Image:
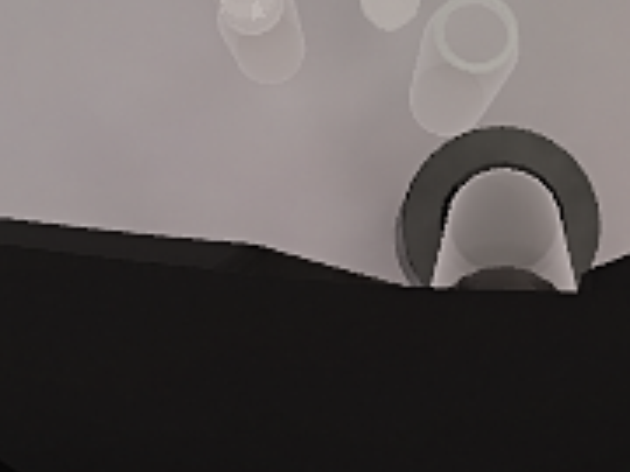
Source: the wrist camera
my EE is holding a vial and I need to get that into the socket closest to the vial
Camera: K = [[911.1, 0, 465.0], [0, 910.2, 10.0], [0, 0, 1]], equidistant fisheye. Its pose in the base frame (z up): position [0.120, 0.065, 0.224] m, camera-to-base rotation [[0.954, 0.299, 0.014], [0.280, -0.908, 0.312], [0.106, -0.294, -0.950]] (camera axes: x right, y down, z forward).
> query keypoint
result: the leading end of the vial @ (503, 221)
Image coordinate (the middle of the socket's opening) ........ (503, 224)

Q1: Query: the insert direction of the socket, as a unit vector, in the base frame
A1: [0.00, 0.00, -1.00]
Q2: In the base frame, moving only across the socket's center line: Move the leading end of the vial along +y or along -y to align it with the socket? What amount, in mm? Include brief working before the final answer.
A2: Move right ≈ 0.5 mm, along [0.96, 0.28, 0.00]
Move toward the bottom of the picture ≈ 0.4 mm, along [0.28, -0.96, 0.00]
y: 0.5 × 0.28 + 0.4 × -0.96 = -0.2 mm
Final answer: -y, 0.2 mm
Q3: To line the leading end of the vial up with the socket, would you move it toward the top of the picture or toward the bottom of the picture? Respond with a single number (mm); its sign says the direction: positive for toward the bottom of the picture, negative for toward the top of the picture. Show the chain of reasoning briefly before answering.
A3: Leading end at (503, 221), socket at (503, 224)
Gap along the axis ≈ 3.5 mm
Pushed straight in, it lands at (500, 222)
Its miss has a component of 2.2 px toward the top of the picture
Scale that way ≈ 5.12 px/mm
Offset = 2.2 / 5.12 = 0.4 mm
Final answer: 0.4
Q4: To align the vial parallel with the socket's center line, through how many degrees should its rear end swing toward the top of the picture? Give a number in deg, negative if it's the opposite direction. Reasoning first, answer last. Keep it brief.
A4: Leading end at (503, 221)
30 mm back along its center line: (503, 270)
If it were straight, that would be at (531, 207)
The difference has a component of 61.4 px toward the bottom of the picture
At about 6.28 px/mm, that's 61.4 / 6.28 = 9.8 mm
Its rear end leans asin(9.8 / 30) = 19° that way, so its leading end points toward the top of the picture
Final answer: 19
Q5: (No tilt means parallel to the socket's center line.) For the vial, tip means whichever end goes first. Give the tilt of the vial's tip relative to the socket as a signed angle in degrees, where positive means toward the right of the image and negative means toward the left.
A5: +8°
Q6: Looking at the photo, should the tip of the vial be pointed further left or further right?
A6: It should be pointed further left.
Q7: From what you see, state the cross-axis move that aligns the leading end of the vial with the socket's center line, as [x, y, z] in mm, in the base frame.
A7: [0.6, -0.3, 0.0]
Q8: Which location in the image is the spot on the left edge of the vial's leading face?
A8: (447, 218)
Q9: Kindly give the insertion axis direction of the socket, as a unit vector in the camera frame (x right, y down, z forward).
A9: [-0.11, 0.29, 0.95]
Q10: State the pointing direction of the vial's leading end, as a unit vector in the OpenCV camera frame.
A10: [0.04, -0.03, 1.00]
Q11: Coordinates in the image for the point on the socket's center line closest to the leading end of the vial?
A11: (506, 223)
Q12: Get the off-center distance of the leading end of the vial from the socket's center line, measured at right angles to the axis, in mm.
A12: 0.6 mm
